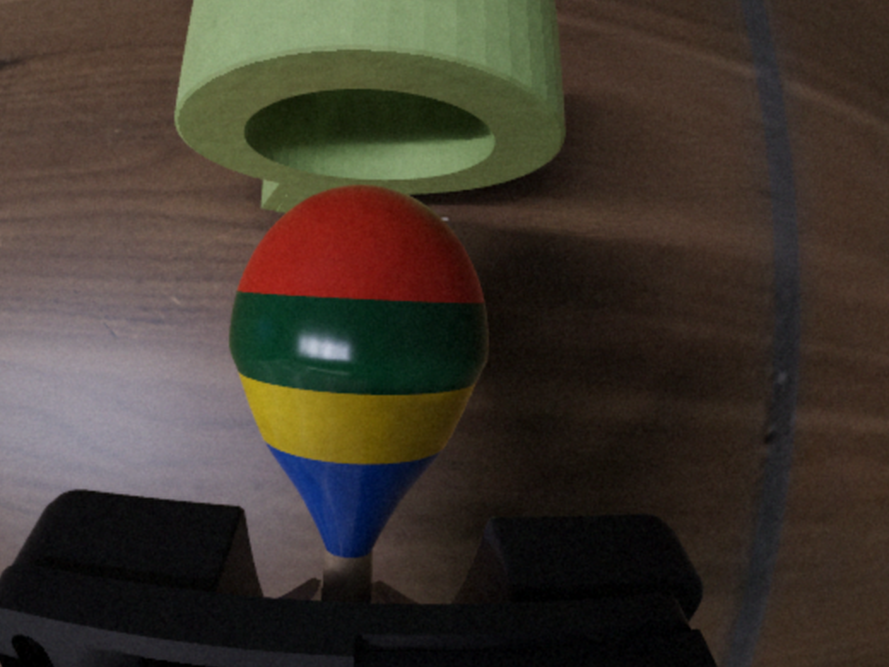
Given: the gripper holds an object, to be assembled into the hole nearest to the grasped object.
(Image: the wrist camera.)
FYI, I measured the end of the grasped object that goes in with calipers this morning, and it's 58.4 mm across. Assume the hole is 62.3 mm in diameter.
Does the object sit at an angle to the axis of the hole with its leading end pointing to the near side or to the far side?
Near side

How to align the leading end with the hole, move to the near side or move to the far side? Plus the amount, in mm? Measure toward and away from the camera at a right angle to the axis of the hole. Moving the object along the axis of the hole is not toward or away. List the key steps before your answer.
Leading end at (366, 186), hole at (369, 143)
Gap along the axis ≈ 14.3 mm
Pushed straight in, it lands at (369, 128)
Its miss has a component of 14.1 px to the near side
Scale that way ≈ 1.48 px/mm
Offset = 14.1 / 1.48 = 9.5 mm
=> Far side, 9.5 mm

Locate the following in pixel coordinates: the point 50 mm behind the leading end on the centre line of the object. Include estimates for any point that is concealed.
(355, 402)

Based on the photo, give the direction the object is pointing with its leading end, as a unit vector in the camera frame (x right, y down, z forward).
[0.05, -0.99, -0.12]

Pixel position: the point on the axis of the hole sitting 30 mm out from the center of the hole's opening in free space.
(363, 259)

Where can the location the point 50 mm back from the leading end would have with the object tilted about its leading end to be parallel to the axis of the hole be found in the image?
(356, 406)
